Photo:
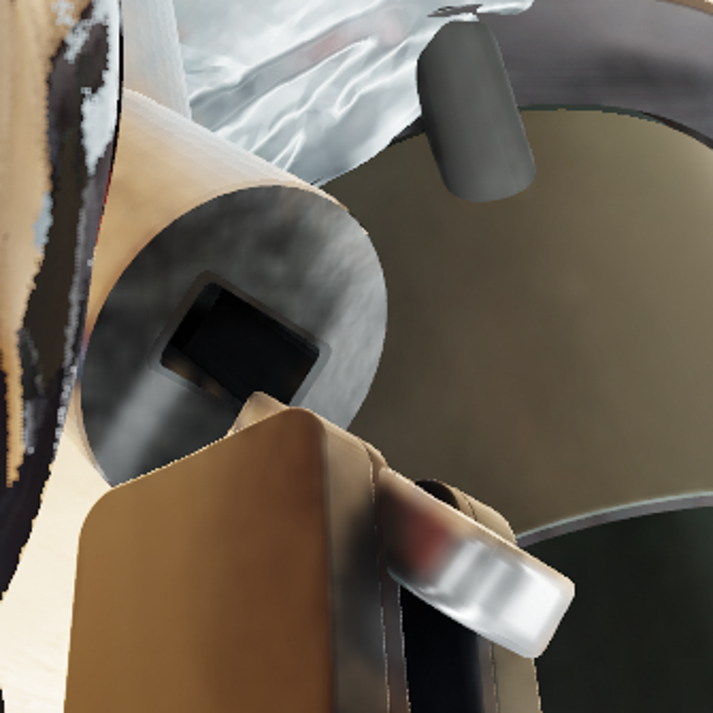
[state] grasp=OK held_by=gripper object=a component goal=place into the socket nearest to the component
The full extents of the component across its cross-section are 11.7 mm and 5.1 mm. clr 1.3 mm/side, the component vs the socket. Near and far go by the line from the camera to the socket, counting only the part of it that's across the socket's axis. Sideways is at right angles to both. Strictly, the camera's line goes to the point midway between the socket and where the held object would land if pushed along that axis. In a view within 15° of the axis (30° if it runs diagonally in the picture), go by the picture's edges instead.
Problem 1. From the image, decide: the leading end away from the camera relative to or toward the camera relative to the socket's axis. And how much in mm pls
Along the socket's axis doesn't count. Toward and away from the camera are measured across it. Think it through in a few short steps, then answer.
Leading end at [270, 438], socket at [242, 355]
Gap along the axis ≈ 10.5 mm
Pushed straight in, it lands at [198, 376]
Its miss has a component of 22.1 px toward the camera
Scale that way ≈ 9.64 px/mm
Offset = 22.1 / 9.64 = 2.3 mm
Answer: 2.3 mm toward
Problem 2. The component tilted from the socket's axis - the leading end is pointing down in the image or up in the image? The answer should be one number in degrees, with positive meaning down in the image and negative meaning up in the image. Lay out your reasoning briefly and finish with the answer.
Leading end at [270, 438]
20 mm back along its center line: [461, 564]
If it were straight, that would be at [452, 591]
The difference has a component of 27.0 px up in the image
At about 16.8 px/mm, that's 27.0 / 16.8 = 1.6 mm
Its tail end leans asin(1.6 / 20) = 5° that way, so its leading end points down in the image
Answer: 5
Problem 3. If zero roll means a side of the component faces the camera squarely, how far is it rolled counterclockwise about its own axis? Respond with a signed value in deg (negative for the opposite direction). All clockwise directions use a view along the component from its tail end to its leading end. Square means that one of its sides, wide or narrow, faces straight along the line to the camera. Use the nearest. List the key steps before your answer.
Across its leading end, its midline runs from [253, 469] to [288, 407]
Square to the camera, that would run from [251, 468] to [289, 408]
So it's rolled about 3° counterclockwise
Answer: 3
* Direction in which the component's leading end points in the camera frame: [-0.50, -0.19, 0.85]
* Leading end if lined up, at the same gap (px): [318, 414]
